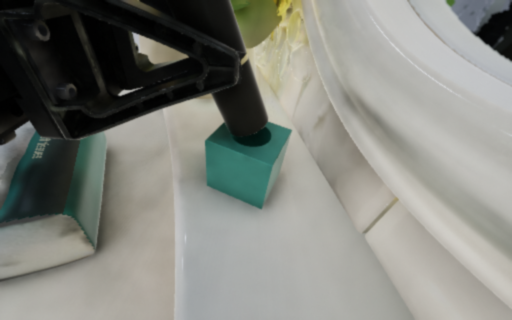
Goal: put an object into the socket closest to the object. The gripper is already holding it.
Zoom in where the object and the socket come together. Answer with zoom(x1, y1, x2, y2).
zoom(110, 0, 360, 250)
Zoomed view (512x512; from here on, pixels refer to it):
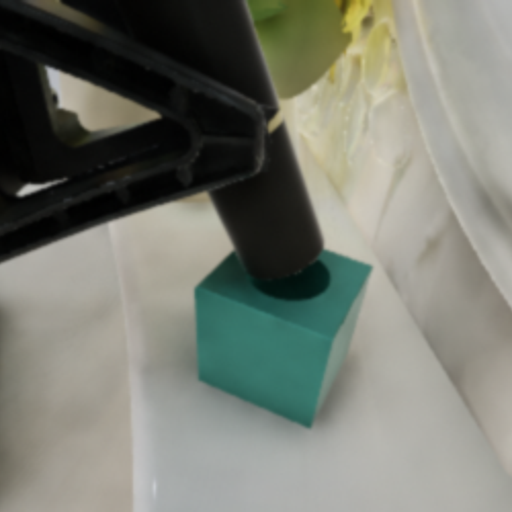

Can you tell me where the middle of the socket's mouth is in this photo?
(288, 273)

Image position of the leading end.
(284, 254)

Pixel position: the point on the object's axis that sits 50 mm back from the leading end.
(207, 65)

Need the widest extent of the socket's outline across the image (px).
85 px

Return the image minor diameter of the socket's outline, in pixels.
51 px

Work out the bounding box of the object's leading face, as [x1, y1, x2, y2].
[244, 230, 325, 281]

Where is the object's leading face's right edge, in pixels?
(325, 244)

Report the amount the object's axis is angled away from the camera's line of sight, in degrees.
61°

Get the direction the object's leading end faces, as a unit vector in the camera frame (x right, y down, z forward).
[0.31, 0.72, 0.62]

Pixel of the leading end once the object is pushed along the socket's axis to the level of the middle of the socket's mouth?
(282, 270)

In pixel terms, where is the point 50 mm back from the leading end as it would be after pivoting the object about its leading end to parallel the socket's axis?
(308, 56)

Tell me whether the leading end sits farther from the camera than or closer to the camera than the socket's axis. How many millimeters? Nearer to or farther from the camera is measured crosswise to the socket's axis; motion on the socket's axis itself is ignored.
Farther, 0.6 mm

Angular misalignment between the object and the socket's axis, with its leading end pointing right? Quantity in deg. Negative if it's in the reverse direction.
26

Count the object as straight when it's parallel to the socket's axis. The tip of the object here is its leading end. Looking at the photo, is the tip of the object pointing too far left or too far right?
It's pointing too far right.
